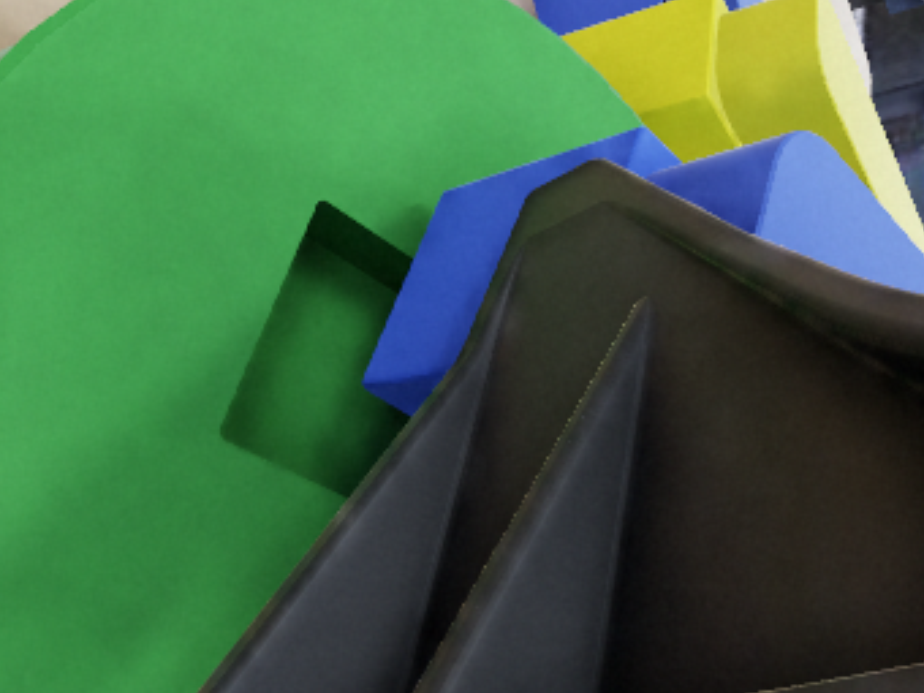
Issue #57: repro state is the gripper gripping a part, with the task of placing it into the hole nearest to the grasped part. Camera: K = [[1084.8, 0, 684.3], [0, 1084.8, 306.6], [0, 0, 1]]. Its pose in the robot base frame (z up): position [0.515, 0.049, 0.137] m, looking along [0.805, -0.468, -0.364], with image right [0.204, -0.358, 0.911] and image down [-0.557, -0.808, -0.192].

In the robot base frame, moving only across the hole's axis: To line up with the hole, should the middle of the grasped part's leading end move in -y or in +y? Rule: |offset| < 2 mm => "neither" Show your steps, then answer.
Move down in the image ≈ 1.6 mm, along [-0.54, -0.84, 0.04]
Move away from the camera ≈ -16.1 mm, along [0.81, -0.51, 0.29]
y: 1.6 × -0.84 + -16.1 × -0.51 = 6.9 mm
=> +y

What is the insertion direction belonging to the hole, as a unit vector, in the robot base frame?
[0.22, -0.19, -0.96]

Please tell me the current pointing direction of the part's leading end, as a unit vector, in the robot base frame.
[0.27, -0.13, -0.95]

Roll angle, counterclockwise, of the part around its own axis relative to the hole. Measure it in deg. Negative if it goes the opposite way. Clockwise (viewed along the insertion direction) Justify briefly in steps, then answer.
Across its leading end, its midline runs from [531, 488] to [591, 303]
Matched to the hole, that would run from [532, 489] to [590, 303]
So it's rolled about 1° clockwise
=> -1

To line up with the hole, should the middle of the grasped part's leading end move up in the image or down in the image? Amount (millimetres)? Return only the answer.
down, 1.6 mm

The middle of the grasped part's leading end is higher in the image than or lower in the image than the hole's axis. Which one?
higher

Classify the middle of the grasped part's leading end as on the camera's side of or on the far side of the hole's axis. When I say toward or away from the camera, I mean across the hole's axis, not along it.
far side

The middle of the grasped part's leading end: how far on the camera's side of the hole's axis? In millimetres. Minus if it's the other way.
-16.1

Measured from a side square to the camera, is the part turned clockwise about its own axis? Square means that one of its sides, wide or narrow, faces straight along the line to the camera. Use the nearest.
yes
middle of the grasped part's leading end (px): [562, 392]
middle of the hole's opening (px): [473, 424]
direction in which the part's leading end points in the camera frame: [-0.76, 0.14, 0.63]
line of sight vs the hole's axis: 40°
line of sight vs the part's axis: 44°
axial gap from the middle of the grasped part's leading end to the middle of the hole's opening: 2.4 mm
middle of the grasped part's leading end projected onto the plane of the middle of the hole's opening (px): [552, 394]
